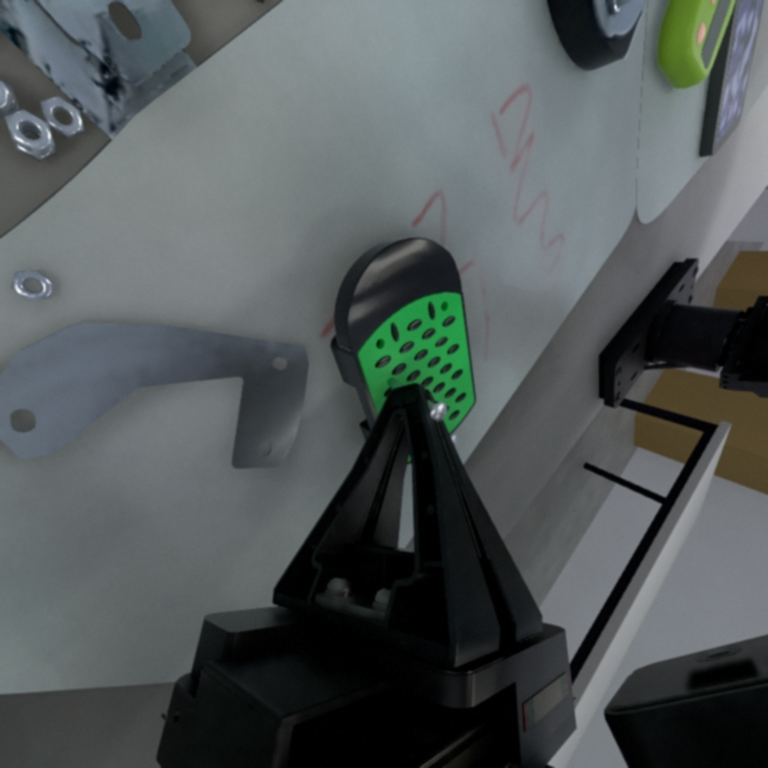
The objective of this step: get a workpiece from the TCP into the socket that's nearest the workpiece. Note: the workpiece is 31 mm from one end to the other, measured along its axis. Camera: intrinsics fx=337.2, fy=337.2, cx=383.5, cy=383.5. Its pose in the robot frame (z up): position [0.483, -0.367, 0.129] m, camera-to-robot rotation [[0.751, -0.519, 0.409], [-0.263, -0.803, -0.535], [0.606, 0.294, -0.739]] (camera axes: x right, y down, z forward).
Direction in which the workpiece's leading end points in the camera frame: [-0.55, -0.37, 0.74]
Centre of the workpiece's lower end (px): [390, 381]
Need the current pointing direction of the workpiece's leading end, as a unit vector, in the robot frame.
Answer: [0.08, 0.05, -1.00]
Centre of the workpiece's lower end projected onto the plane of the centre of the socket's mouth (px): [384, 378]
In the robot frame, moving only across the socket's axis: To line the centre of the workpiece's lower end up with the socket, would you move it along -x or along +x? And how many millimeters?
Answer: +x, 3.2 mm
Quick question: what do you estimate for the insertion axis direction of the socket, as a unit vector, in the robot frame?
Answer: [0.00, 0.00, -1.00]
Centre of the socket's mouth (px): [380, 343]
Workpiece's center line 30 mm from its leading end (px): [439, 412]
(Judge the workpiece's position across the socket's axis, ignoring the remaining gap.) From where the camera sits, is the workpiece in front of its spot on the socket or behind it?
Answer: behind
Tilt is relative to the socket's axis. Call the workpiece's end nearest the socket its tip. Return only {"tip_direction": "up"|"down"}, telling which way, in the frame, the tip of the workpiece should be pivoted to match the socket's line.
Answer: {"tip_direction": "down"}
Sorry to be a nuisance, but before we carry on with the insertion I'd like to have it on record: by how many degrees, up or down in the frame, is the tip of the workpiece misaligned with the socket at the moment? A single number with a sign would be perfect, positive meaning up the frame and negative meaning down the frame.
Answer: +5°
